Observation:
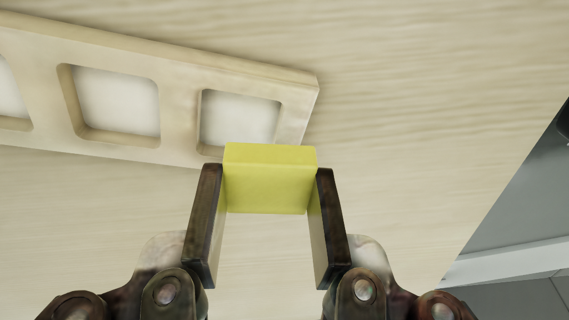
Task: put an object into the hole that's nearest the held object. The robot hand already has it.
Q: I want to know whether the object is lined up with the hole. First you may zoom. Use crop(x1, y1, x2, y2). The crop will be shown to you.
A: crop(130, 0, 420, 290)
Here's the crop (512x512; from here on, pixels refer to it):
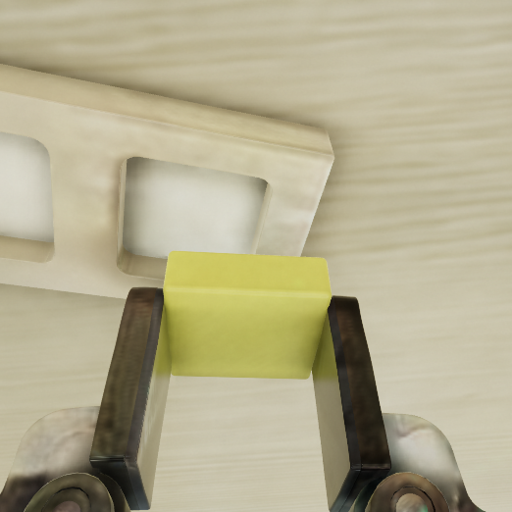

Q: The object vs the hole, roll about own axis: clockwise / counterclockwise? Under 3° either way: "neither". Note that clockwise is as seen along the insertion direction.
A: Counterclockwise

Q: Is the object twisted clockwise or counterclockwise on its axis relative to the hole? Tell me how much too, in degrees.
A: Counterclockwise, 8°

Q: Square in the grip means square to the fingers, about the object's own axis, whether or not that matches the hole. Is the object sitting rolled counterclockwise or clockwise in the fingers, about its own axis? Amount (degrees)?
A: Clockwise, 1°

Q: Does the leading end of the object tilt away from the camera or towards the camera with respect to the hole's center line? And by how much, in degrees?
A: Towards, 5°

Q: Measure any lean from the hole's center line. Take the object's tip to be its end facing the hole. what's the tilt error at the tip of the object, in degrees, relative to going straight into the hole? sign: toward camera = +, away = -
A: +5°

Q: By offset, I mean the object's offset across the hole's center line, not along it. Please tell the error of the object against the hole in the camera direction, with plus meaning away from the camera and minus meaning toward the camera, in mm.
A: +0.9 mm

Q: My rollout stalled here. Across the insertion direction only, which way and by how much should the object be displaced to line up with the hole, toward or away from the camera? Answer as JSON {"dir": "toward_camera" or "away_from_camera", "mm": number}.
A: {"dir": "toward_camera", "mm": 0.9}

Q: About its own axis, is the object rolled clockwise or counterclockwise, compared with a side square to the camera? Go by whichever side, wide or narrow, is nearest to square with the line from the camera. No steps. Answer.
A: Clockwise

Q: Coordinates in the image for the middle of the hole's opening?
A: (190, 230)

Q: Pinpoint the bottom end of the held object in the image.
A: (244, 300)

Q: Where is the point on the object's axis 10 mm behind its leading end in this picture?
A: (244, 336)

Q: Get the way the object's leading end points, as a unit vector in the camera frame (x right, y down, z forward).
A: [-0.03, -0.73, 0.69]

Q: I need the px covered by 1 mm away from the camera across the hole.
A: 3.2

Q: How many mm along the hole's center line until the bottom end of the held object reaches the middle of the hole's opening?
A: 23.7 mm

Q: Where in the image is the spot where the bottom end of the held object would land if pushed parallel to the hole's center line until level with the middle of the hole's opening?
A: (243, 236)
